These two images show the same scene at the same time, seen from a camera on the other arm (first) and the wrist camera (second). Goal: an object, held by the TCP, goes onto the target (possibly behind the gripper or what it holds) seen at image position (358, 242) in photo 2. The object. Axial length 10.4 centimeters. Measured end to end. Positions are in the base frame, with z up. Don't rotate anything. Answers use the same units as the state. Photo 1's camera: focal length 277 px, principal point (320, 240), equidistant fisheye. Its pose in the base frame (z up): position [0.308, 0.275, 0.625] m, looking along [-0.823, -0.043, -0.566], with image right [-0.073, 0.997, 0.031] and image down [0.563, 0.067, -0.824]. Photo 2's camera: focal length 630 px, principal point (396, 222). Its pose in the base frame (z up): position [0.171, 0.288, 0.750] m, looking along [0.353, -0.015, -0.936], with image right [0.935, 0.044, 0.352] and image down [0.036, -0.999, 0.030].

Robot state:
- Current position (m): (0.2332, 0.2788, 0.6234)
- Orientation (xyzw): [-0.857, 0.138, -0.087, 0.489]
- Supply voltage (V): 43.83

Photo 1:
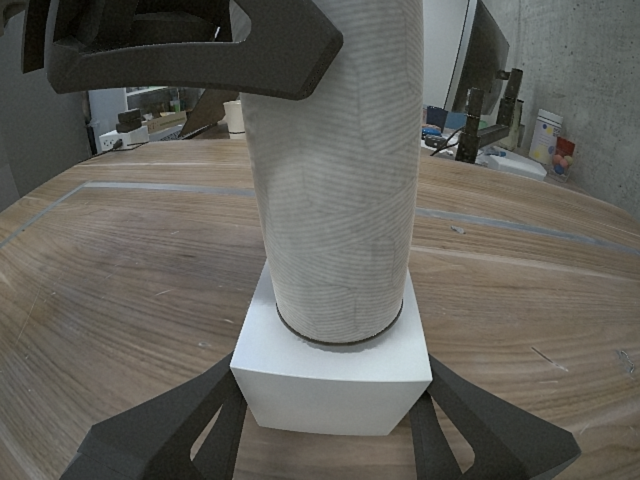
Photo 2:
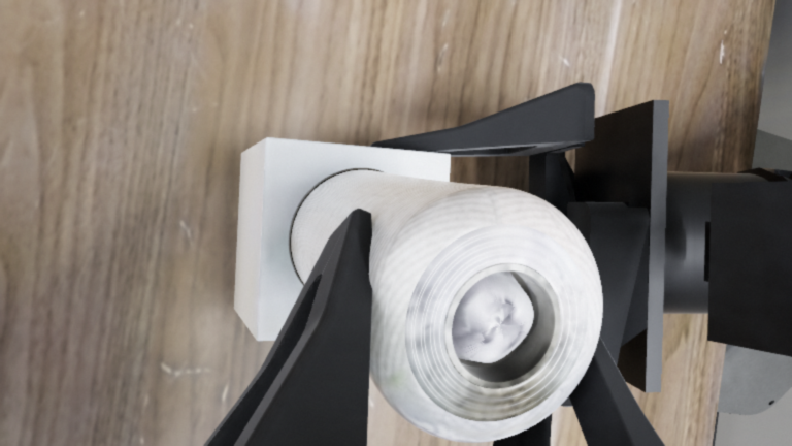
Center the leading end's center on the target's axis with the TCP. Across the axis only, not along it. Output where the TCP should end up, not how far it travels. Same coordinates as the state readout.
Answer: (0.2337, 0.2778, 0.6234)
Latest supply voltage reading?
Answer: 43.83 V
